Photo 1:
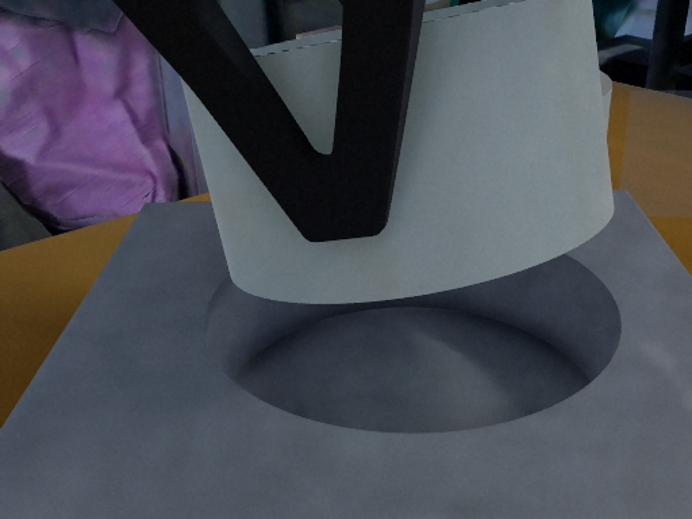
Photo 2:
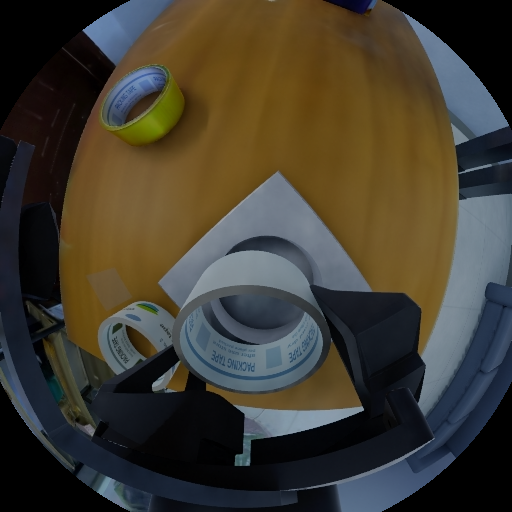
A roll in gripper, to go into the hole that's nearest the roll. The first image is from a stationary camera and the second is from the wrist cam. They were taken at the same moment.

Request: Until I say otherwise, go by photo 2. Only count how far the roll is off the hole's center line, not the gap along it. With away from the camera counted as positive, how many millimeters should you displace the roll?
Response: -5.5 mm

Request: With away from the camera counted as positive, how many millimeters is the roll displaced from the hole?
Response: 5.5 mm

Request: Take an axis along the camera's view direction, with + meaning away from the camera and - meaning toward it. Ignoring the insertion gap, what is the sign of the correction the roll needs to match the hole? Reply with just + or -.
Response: -

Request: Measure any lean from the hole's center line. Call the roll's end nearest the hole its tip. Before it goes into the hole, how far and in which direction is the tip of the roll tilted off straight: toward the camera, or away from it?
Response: 13° toward the camera

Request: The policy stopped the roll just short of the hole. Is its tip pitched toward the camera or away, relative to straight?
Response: Its tip is pitched toward the camera.

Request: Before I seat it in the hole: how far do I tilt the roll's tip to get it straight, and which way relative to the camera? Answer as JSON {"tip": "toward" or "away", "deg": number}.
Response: {"tip": "away", "deg": 13}

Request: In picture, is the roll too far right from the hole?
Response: No
